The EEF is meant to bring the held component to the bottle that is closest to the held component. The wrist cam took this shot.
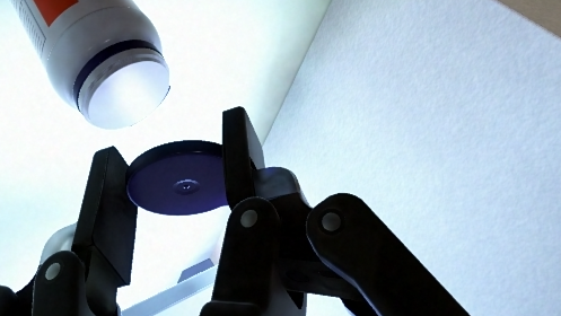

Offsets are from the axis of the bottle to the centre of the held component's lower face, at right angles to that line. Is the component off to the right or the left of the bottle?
It's off to the right.
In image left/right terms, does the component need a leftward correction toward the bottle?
Yes
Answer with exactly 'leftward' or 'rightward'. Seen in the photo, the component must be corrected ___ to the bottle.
leftward
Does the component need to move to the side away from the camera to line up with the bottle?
Yes
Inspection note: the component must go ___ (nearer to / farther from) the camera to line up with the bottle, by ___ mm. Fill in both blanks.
Farther from, 4 mm
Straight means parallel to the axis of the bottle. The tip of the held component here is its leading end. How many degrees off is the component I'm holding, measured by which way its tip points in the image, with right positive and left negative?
26°
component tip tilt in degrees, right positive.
26
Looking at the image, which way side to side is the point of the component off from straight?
Right
